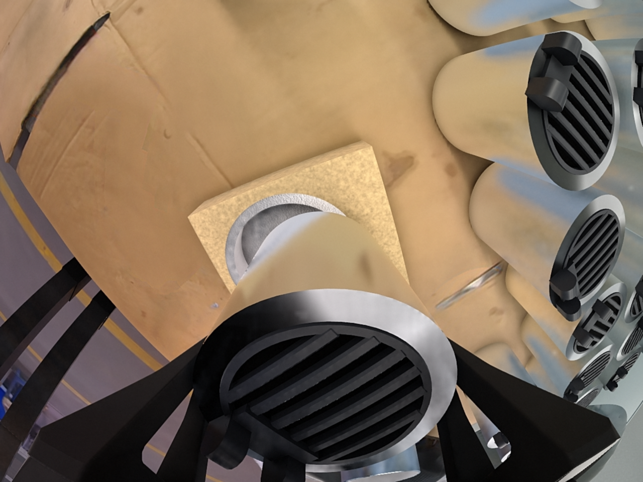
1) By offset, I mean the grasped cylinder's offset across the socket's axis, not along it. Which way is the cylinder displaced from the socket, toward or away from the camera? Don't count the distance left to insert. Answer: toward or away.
toward
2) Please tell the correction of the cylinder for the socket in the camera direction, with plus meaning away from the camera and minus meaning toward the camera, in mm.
+2.3 mm
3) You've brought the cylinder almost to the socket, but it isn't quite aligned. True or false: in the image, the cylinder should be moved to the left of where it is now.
True
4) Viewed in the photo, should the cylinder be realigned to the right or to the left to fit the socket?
Left
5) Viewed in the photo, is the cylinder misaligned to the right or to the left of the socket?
Right
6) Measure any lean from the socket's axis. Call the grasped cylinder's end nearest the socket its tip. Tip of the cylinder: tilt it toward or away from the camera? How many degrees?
Toward, 10°
